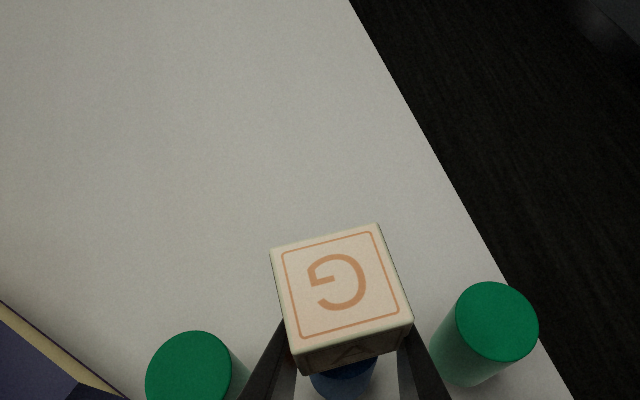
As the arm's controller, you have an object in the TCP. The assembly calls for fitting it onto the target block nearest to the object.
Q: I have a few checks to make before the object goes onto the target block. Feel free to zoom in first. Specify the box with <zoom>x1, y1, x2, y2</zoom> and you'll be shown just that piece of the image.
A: <zoom>280, 190, 470, 380</zoom>
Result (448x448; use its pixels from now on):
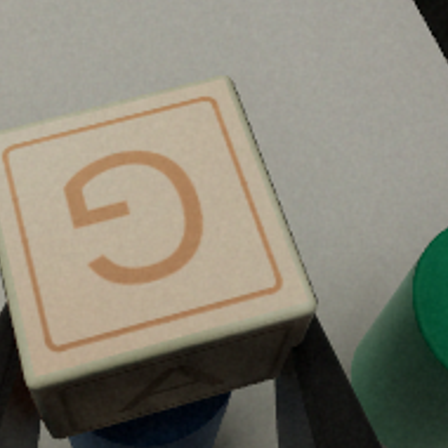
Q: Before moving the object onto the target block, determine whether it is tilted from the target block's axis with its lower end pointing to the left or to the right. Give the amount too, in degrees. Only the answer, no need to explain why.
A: 0.7° left
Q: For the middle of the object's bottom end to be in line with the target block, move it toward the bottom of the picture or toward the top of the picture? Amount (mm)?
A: 0 mm
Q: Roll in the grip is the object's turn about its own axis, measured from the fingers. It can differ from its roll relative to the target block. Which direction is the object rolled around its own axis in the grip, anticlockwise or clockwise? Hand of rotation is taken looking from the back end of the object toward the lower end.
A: anticlockwise
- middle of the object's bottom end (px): (140, 299)
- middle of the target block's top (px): (140, 338)
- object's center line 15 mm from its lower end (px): (141, 259)
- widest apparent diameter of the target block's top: 205 px
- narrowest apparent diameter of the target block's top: 200 px
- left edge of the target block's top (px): (40, 339)
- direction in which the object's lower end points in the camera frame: [0.03, 0.53, 0.85]
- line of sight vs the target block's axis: 14.4°
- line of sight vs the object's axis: 16.7°
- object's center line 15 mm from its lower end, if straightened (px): (140, 260)
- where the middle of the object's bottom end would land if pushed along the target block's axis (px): (140, 336)
